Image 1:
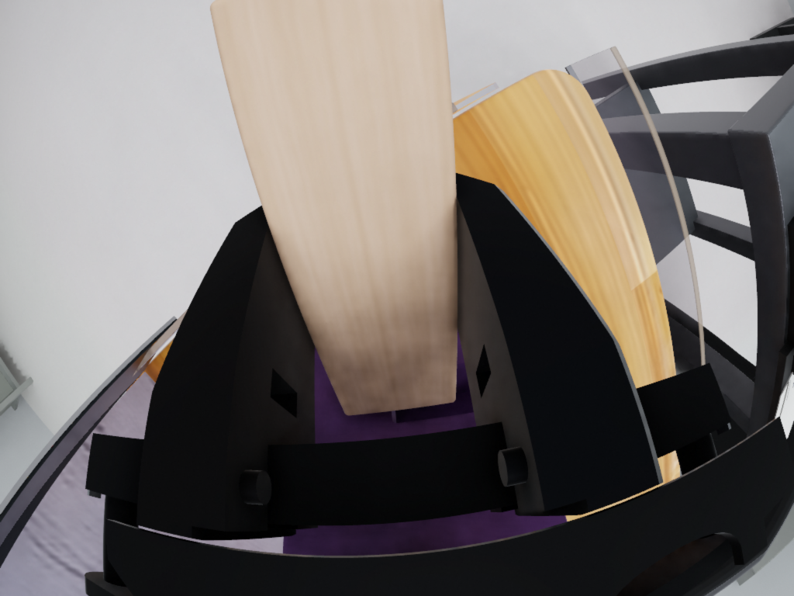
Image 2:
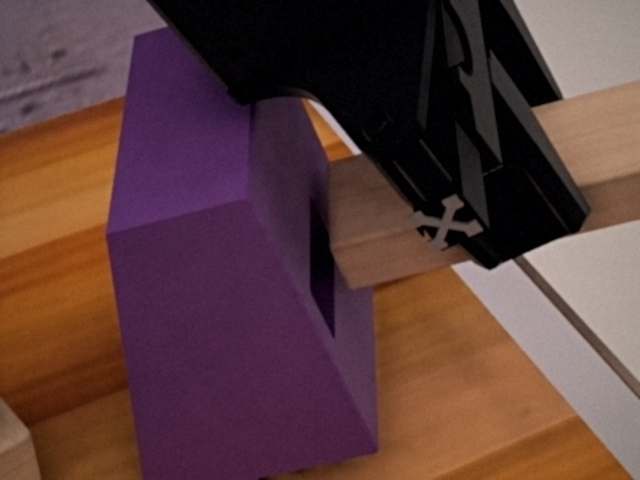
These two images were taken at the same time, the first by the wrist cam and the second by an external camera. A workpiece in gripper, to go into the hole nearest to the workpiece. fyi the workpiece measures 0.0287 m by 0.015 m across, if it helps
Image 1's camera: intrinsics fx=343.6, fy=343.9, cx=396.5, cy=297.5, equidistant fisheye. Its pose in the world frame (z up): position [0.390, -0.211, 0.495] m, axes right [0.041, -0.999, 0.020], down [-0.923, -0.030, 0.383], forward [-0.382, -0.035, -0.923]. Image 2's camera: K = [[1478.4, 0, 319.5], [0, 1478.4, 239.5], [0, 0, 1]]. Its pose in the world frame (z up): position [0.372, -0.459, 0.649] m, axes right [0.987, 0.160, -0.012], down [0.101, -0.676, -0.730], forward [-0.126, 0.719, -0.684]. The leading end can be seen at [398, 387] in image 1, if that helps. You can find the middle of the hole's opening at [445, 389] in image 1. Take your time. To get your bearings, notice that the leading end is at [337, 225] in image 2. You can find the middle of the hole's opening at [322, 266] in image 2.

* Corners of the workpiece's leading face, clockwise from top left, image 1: [346, 371], [446, 358], [456, 403], [345, 417]
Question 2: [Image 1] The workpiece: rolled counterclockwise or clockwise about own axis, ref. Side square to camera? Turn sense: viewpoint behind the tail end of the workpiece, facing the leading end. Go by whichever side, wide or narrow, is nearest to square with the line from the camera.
Clockwise
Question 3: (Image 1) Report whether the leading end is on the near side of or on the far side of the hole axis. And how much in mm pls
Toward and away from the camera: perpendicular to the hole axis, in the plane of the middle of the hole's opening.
0.1 mm to the near side
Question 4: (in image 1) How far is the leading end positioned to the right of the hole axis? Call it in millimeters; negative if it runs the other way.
-12.6
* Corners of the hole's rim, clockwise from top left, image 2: [310, 194], [333, 244], [335, 341], [309, 291]
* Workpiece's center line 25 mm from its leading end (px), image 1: [385, 321]
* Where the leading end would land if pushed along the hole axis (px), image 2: [322, 229]
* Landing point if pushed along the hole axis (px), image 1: [399, 394]
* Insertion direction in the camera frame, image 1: [0.10, 0.75, 0.65]
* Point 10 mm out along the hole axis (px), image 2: [365, 256]
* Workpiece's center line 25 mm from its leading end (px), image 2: [443, 198]
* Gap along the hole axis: 3.4 mm
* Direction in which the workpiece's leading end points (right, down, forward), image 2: [-0.95, 0.24, 0.22]
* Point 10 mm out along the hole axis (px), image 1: [445, 368]
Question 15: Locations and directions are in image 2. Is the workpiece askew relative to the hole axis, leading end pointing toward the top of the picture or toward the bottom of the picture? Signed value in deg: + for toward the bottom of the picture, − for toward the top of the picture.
0
